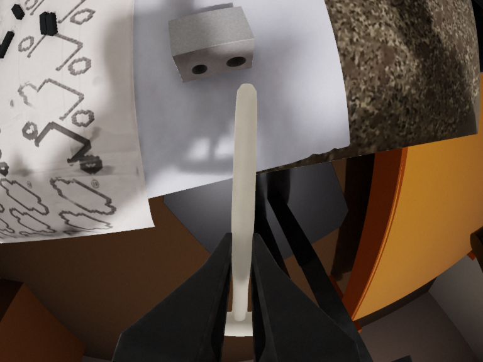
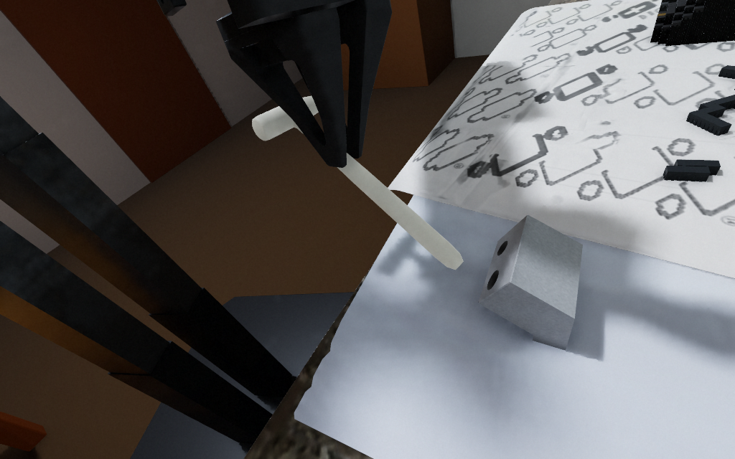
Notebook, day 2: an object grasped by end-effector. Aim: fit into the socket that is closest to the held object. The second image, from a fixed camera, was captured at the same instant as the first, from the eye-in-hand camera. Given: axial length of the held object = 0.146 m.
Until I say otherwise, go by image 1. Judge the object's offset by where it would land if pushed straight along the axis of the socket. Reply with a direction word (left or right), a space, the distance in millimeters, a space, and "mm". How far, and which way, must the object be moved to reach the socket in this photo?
left 2.1 mm

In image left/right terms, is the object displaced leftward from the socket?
No

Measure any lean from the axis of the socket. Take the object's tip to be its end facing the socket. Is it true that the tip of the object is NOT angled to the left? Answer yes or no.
yes

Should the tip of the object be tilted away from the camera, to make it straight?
No

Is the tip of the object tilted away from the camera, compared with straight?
Yes
